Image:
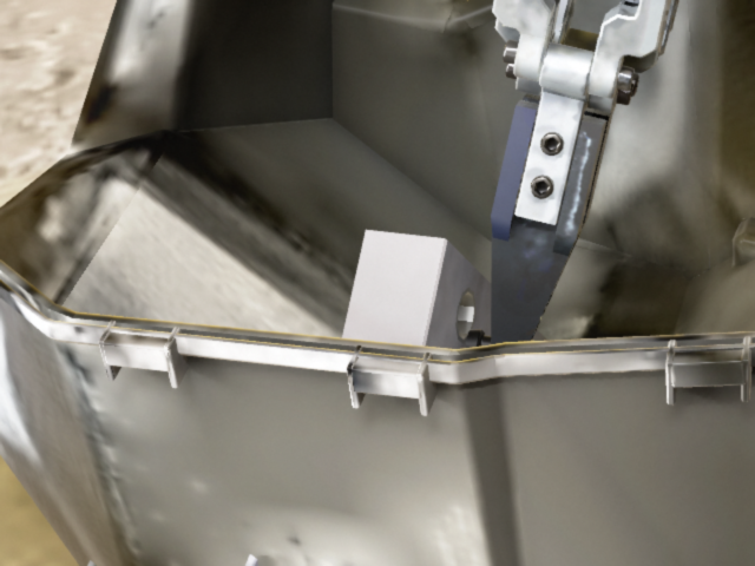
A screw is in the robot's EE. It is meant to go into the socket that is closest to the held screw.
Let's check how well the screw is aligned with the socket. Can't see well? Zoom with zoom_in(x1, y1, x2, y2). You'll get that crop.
zoom_in(360, 240, 540, 420)
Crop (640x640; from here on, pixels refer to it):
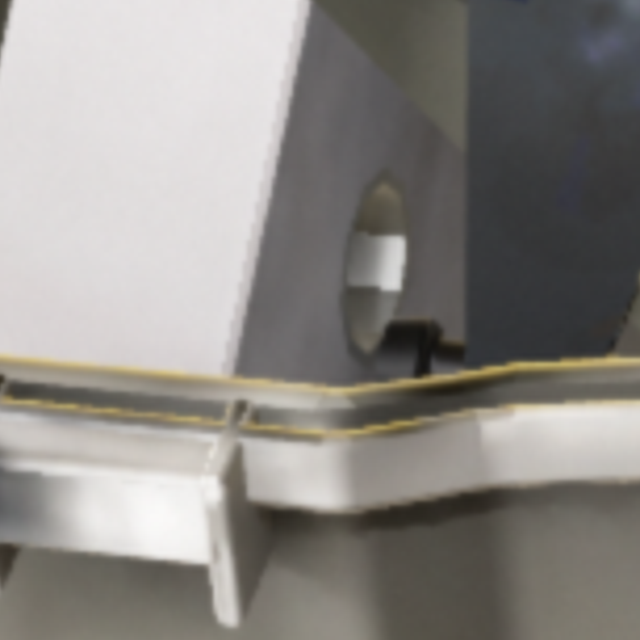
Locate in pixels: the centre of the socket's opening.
(376, 267)
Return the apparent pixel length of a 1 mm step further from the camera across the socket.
5.1
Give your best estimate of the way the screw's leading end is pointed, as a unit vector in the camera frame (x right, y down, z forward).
[-0.95, -0.09, 0.29]
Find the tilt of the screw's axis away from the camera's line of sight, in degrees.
76 degrees
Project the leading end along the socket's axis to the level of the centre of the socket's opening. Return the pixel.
(372, 365)
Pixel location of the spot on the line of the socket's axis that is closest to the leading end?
(392, 269)
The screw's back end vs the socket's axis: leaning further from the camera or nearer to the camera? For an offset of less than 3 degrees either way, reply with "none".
Further
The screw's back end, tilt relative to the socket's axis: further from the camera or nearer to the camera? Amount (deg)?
Further, 5 degrees
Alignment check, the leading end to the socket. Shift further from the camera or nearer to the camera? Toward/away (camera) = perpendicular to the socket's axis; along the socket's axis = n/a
Nearer
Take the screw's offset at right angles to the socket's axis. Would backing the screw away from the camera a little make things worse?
Yes
